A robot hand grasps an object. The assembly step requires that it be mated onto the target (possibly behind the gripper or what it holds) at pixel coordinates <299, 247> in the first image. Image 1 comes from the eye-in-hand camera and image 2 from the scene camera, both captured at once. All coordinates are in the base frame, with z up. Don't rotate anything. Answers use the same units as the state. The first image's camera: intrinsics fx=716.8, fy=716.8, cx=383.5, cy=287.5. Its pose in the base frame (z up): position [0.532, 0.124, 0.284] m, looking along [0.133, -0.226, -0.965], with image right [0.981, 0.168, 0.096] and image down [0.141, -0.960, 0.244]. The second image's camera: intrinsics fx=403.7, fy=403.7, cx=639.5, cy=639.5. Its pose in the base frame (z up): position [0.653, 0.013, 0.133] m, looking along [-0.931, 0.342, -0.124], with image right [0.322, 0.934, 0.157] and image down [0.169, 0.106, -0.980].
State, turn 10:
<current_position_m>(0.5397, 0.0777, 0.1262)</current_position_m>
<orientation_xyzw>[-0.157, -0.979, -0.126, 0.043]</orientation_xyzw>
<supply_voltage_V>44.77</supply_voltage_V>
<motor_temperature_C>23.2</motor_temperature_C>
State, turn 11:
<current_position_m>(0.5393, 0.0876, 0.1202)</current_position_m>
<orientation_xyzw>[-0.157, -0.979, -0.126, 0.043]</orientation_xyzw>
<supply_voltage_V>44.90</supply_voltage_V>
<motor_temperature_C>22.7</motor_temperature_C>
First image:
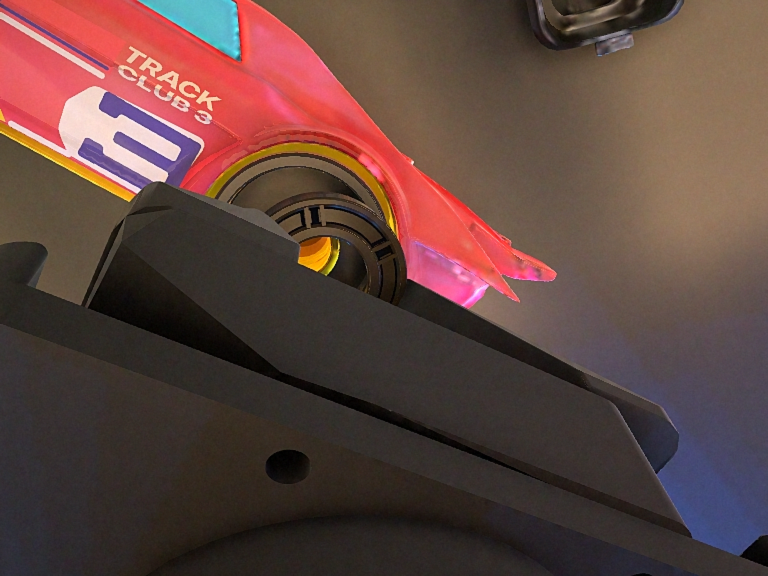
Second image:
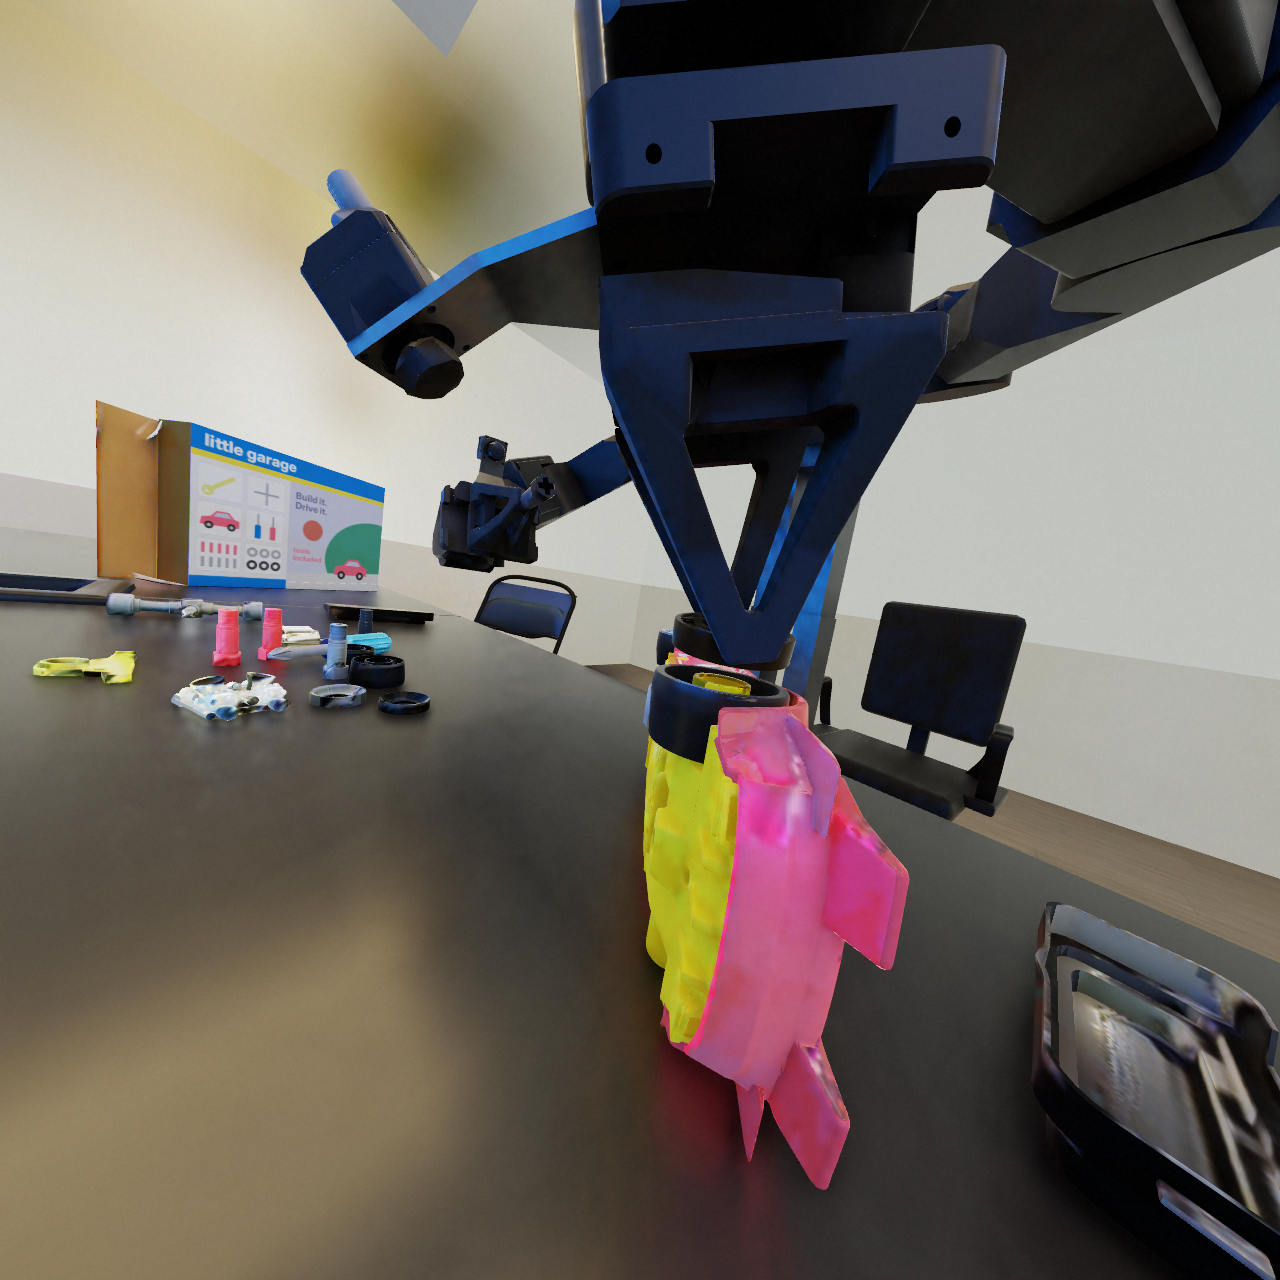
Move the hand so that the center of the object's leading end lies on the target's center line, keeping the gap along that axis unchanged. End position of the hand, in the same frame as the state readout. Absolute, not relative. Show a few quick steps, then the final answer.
Now at (0.5393, 0.0876, 0.1202)
Move by (-0.0054, 0.0030, 0.0000)
x: 0.5393 - 0.0054 = 0.5339
y: 0.0876 + 0.0030 = 0.0906
z: 0.1202 + 0.0000 = 0.1202
Answer: (0.5339, 0.0906, 0.1202)
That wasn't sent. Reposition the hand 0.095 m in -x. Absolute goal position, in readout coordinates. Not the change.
(0.4443, 0.0876, 0.1202)
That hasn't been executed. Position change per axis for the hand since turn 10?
(-0.0004, 0.0099, -0.0060)
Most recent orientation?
[-0.157, -0.979, -0.126, 0.043]
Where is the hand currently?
(0.5393, 0.0876, 0.1202)
